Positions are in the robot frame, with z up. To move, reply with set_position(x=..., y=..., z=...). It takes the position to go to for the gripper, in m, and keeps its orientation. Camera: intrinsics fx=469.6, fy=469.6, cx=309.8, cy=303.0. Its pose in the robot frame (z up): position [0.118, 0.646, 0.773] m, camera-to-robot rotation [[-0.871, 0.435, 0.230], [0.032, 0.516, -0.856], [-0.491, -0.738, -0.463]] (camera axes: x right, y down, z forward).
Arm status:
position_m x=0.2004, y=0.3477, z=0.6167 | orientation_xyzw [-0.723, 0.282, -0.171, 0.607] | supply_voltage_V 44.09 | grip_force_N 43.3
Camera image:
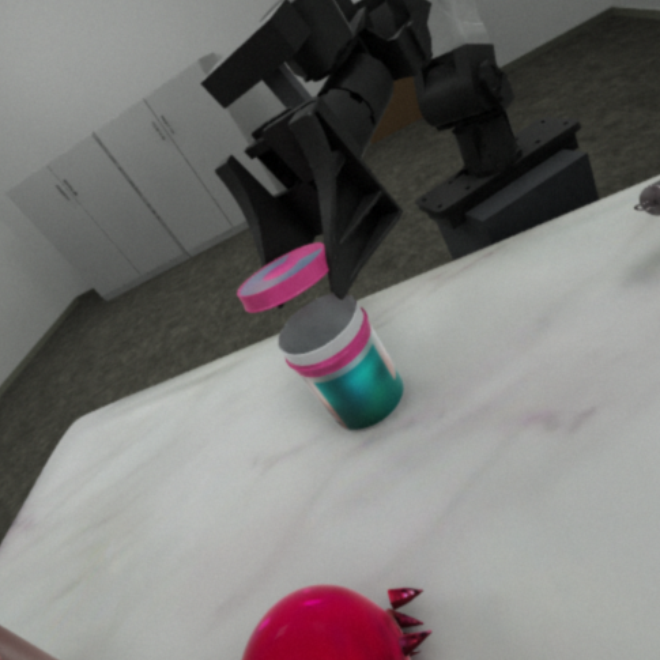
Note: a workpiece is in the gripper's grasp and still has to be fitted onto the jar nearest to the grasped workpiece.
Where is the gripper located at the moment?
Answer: x=0.2004, y=0.3477, z=0.6167
